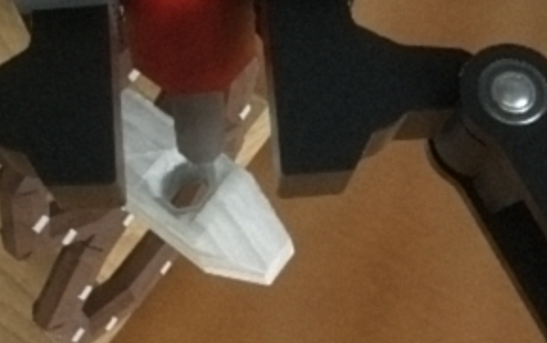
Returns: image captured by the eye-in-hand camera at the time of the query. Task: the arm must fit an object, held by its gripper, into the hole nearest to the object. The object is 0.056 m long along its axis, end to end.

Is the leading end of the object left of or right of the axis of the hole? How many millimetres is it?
3.7 mm right
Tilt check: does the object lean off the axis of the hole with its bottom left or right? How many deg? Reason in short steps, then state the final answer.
Bottom at [202, 155]
30 mm back along its center line: [190, 27]
If it were straight, that would be at [160, 52]
The difference has a component of 37.5 px right
At about 9.6 px/mm, that's 37.5 / 9.6 = 3.9 mm
Its top leans asin(3.9 / 30) = 7° that way, so its bottom points left
Answer: 7 deg left
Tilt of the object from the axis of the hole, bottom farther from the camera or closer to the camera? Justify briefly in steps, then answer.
Bottom at [202, 155]
30 mm back along its center line: [190, 27]
If it were straight, that would be at [160, 52]
The difference has a component of 11.7 px farther from the camera
At about 8.58 px/mm, that's 11.7 / 8.58 = 1.4 mm
Its top leans asin(1.4 / 30) = 3° that way, so its bottom points closer to the camera
Answer: Closer
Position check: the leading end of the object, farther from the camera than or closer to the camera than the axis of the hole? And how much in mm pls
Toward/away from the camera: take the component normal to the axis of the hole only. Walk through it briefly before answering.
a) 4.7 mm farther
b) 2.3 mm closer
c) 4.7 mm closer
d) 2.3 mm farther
Bottom at [202, 155], hole at [182, 180]
Gap along the axis ≈ 17.2 mm
Pushed straight in, it lands at [220, 199]
Its miss has a component of 32.8 px closer to the camera
Scale that way ≈ 6.96 px/mm
Offset = 32.8 / 6.96 = 4.7 mm
Answer: c
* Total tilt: 8 deg
